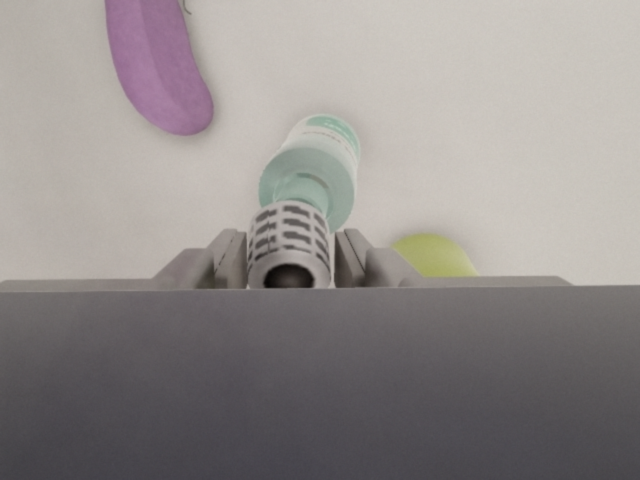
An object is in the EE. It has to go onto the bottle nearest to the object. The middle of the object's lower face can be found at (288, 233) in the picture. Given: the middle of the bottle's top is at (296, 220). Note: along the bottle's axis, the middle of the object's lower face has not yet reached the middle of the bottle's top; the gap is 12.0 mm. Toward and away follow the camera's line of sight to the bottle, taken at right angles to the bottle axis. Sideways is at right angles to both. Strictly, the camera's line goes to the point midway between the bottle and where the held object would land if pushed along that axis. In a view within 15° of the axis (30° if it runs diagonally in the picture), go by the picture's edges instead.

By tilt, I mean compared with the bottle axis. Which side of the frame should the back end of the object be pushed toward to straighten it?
Left
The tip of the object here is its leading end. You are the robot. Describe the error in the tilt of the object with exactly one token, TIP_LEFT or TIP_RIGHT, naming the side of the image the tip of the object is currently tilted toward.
TIP_LEFT
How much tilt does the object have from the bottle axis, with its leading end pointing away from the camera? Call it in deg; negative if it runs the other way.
-13
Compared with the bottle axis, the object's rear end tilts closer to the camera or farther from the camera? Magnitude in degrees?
farther, 13 deg
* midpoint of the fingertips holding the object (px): (290, 257)
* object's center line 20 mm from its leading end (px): (289, 274)
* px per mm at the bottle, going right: 2.8
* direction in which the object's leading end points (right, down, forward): [-0.05, -0.64, 0.77]
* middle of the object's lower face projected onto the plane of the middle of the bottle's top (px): (293, 221)
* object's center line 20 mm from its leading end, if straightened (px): (278, 258)
